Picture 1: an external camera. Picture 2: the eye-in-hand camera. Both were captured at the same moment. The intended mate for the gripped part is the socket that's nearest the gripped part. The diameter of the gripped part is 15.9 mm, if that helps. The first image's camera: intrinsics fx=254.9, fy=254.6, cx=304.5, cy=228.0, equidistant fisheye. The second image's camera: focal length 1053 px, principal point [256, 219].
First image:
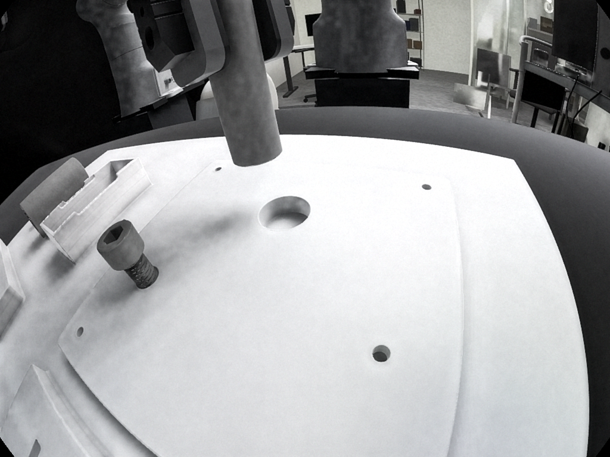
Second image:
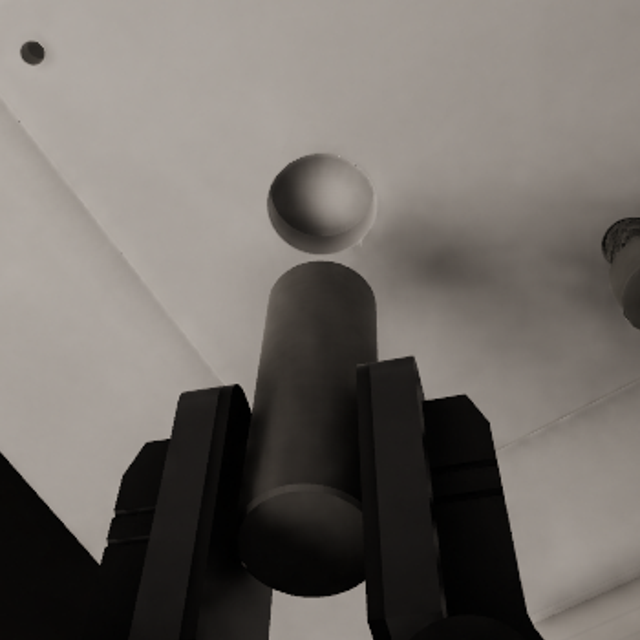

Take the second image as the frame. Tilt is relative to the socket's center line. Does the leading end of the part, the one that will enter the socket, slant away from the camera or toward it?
toward
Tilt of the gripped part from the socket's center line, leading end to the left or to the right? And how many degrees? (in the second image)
Right, 1°
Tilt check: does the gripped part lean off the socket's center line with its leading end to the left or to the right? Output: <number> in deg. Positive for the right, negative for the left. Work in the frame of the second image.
1
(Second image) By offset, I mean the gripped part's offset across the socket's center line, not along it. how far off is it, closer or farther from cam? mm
farther, 9.1 mm
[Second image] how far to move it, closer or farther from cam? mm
closer, 9.1 mm
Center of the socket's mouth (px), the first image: [283, 211]
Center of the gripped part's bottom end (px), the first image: [257, 156]
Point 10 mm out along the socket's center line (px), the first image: [277, 186]
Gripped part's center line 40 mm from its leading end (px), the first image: [227, 29]
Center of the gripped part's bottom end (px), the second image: [322, 306]
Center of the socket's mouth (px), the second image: [321, 205]
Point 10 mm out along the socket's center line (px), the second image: [321, 229]
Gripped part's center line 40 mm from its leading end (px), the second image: [311, 487]
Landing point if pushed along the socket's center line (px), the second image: [322, 257]
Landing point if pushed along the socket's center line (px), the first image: [269, 200]
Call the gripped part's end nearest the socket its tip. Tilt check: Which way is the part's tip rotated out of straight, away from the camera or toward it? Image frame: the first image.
The tip is rotated 4° toward the camera.
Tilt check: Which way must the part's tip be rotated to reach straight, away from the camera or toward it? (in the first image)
The tip must be rotated 4° away from the camera.
